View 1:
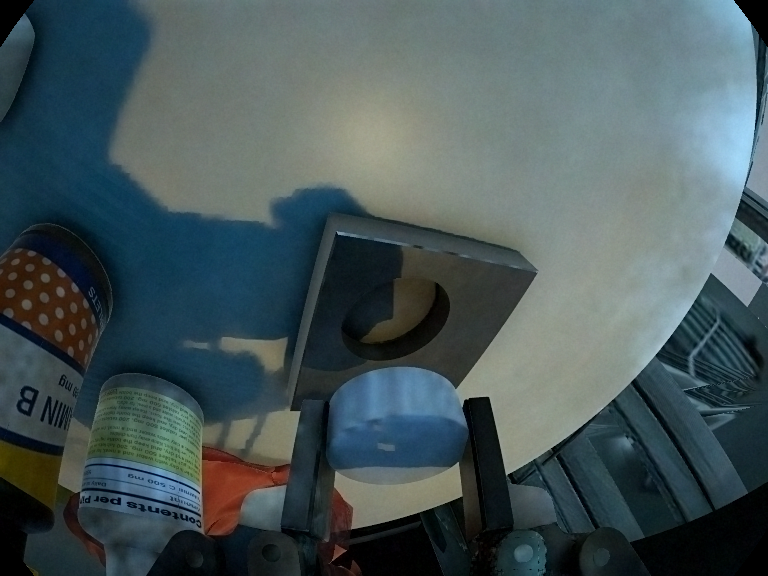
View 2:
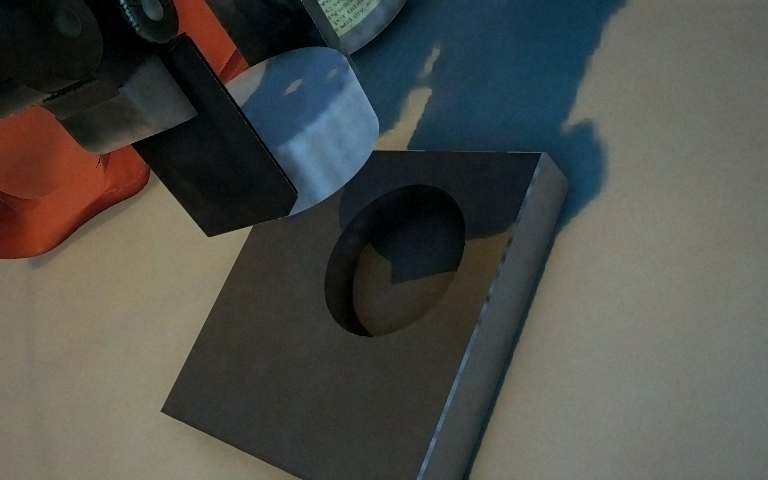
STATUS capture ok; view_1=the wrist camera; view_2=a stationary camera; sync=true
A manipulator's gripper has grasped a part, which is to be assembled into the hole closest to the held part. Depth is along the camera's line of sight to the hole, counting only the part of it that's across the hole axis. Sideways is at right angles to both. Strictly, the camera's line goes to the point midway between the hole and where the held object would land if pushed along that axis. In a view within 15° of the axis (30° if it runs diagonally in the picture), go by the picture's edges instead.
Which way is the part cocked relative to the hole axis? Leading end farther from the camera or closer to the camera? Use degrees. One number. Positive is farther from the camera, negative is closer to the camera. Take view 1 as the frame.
12

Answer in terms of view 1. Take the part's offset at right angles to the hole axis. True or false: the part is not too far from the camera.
False

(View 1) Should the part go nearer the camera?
Yes

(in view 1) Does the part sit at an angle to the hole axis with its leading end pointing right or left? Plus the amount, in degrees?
9° right

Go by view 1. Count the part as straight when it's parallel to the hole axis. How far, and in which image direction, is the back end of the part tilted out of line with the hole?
9° to the left

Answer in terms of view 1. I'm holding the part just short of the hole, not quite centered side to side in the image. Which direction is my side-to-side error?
Leftward.
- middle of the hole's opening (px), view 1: (397, 323)
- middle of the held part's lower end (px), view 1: (394, 412)
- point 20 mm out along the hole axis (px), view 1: (417, 366)
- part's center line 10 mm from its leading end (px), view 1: (397, 440)
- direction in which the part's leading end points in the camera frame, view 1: [-0.08, -0.50, 0.86]
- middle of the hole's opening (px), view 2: (391, 257)
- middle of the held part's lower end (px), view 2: (298, 157)
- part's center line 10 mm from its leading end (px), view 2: (276, 122)
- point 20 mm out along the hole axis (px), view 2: (339, 215)
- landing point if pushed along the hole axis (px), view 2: (377, 223)
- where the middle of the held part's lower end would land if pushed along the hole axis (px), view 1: (368, 340)
